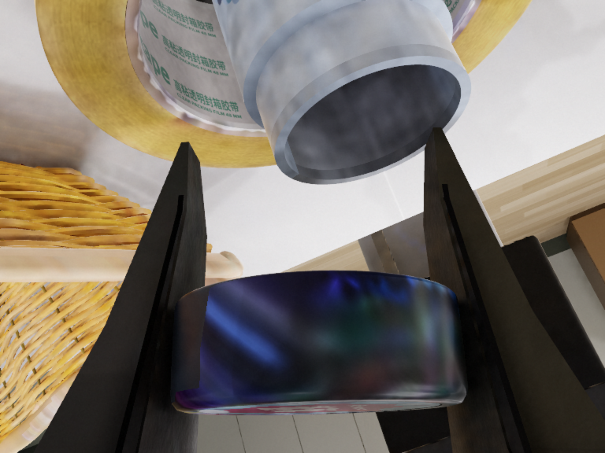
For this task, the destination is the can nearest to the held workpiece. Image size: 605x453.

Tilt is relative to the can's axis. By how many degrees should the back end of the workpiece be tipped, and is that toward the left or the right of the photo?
16°, toward the right.
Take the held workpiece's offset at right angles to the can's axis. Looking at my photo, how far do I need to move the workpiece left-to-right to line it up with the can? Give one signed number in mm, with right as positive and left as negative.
+22 mm
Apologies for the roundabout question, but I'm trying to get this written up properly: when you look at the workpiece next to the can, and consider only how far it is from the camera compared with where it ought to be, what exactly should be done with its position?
Move it closer to the camera
